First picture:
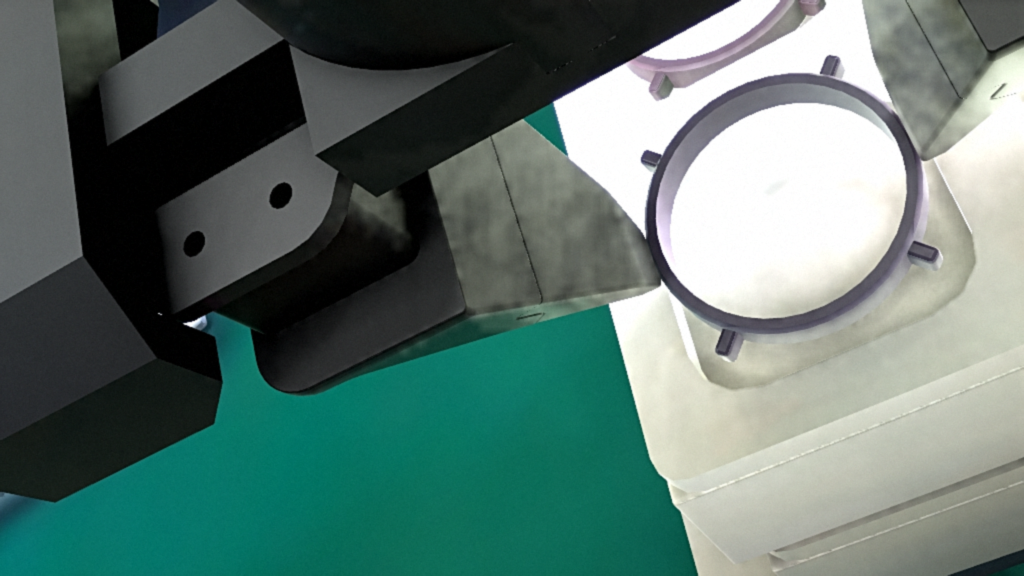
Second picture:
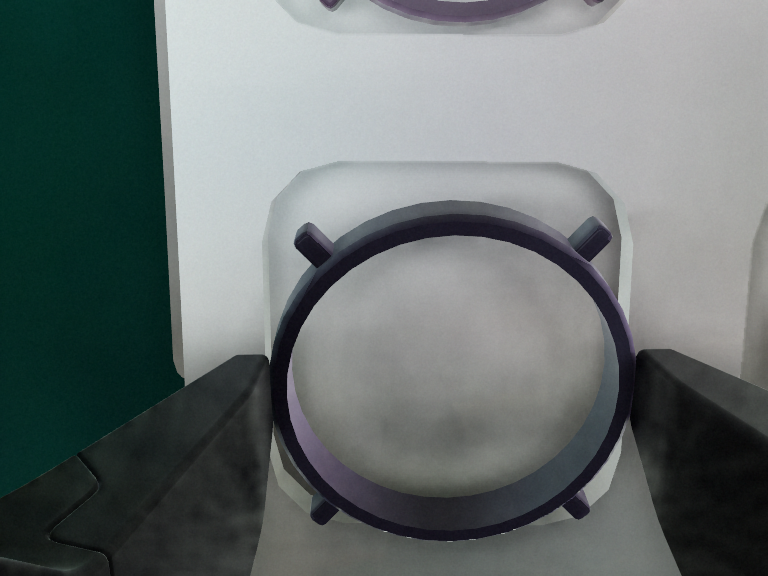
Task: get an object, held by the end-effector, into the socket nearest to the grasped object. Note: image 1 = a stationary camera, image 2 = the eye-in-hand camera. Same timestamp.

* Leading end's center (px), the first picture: [786, 214]
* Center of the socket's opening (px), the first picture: [796, 227]
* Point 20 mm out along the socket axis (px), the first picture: [756, 165]
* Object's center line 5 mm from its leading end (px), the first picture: [779, 203]
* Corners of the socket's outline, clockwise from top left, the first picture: [634, 182], [884, 57], [1001, 286], [702, 412]
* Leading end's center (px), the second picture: [448, 366]
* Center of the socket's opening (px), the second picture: [445, 347]
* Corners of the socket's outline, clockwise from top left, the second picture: [259, 157], [639, 160], [617, 527], [266, 523]
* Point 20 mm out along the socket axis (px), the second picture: [456, 390]
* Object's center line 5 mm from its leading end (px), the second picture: [451, 383]
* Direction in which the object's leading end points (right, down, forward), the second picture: [-0.01, -0.37, 0.93]
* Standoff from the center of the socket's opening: 6.0 mm
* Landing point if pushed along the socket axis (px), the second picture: [445, 354]
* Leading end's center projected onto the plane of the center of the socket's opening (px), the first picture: [798, 231]
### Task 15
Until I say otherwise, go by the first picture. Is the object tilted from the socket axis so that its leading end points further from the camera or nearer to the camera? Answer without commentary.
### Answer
Further
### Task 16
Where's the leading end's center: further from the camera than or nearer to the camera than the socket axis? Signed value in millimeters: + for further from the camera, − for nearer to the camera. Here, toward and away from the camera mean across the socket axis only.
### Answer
-0.9
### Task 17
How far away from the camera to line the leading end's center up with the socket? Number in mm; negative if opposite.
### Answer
0.9
